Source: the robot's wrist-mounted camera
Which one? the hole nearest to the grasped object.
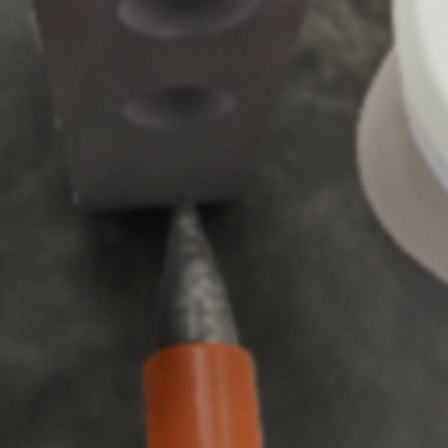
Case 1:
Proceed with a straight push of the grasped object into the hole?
Not yet. Swing the grasped object's tail end 16° further from the camera, pivoting on its leading end. Then slide it straight in.
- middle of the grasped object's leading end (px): (183, 194)
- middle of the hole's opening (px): (179, 108)
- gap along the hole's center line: 1.1 cm
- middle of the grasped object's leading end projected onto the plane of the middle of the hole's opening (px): (175, 109)
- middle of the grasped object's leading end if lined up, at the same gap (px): (188, 194)
